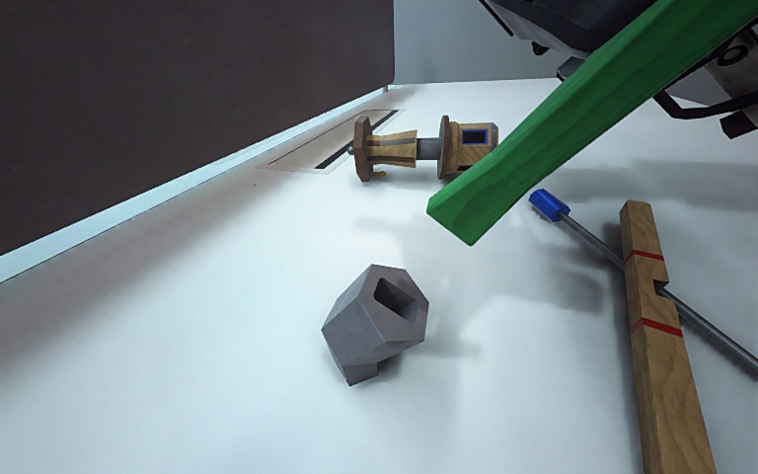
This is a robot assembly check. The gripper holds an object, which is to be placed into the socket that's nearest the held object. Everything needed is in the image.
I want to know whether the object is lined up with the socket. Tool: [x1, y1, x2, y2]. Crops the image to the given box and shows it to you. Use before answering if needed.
[288, 0, 758, 470]
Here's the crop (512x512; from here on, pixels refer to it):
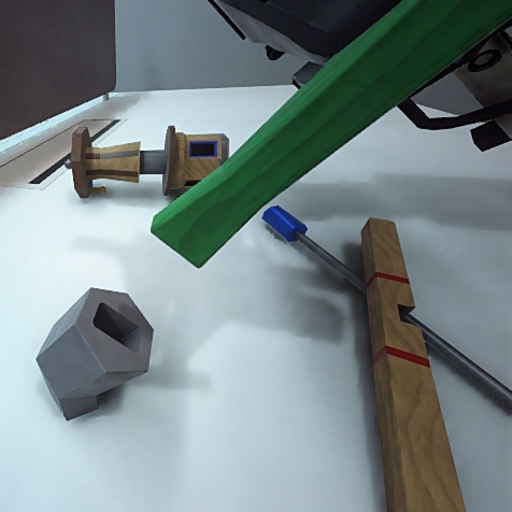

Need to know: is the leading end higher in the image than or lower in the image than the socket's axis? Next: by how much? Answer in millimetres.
higher, 8.4 mm

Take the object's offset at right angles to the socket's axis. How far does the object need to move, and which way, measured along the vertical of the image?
8.4 mm toward the bottom

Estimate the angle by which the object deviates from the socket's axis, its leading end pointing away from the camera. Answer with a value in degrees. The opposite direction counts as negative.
-0.7

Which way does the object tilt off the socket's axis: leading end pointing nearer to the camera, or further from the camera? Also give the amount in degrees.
nearer, 0.7 degrees

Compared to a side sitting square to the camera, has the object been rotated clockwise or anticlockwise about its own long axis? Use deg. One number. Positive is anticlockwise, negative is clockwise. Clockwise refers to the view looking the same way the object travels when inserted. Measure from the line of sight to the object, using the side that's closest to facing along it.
21.0

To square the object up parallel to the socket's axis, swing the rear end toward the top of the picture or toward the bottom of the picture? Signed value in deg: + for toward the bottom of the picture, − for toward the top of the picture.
0.1

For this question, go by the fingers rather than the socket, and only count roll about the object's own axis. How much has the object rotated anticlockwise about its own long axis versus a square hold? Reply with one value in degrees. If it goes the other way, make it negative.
-0.8

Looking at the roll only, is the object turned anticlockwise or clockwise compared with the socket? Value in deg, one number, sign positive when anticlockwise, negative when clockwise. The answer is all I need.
-1.0

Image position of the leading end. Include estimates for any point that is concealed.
[174, 243]

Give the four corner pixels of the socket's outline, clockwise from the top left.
[100, 300], [142, 328], [137, 354], [91, 324]

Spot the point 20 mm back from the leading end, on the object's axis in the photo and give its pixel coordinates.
[247, 180]

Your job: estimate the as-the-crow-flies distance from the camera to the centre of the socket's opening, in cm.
8.4 cm

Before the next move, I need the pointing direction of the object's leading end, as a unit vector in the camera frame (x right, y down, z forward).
[-0.53, 0.58, 0.62]

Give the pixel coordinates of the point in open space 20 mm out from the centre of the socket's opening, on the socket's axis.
[160, 296]

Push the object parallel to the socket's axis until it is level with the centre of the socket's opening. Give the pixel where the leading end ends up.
[102, 305]
